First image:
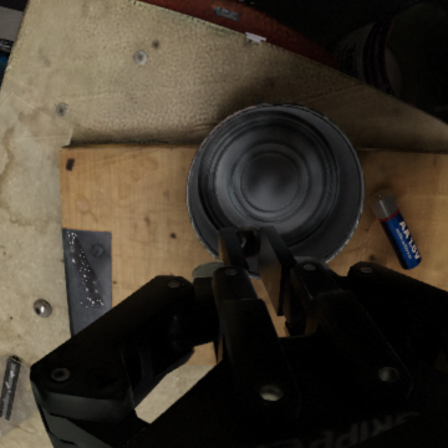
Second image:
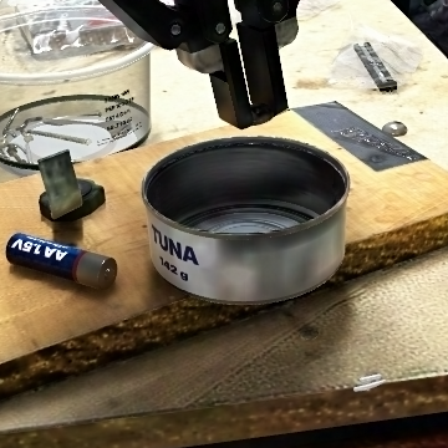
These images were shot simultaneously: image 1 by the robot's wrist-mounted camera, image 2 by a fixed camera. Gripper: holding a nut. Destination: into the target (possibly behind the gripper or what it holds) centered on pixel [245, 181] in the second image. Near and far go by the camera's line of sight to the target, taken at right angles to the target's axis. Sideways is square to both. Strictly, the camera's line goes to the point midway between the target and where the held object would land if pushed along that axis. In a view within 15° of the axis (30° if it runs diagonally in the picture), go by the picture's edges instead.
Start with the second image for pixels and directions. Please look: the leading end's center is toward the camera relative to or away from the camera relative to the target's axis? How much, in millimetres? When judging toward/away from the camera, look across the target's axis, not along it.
21.9 mm away

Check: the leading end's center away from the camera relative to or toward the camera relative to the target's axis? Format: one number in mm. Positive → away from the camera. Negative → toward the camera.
21.9

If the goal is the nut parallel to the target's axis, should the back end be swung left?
no

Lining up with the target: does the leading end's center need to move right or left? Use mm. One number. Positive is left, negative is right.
5.9

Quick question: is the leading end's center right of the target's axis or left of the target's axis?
right
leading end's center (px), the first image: [246, 241]
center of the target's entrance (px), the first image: [278, 195]
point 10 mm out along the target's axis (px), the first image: [281, 200]
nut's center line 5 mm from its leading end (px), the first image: [248, 246]
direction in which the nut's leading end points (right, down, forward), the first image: [-0.03, -0.25, 0.97]
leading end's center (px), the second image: [256, 118]
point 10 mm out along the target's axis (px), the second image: [244, 159]
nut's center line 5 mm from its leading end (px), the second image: [254, 107]
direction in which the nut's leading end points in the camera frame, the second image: [0.19, 0.83, 0.53]
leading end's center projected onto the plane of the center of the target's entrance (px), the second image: [258, 157]
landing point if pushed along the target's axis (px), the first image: [243, 228]

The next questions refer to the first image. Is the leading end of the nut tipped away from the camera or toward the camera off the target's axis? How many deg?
6 deg toward

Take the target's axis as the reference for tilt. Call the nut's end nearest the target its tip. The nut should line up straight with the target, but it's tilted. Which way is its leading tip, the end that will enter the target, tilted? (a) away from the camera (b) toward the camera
b
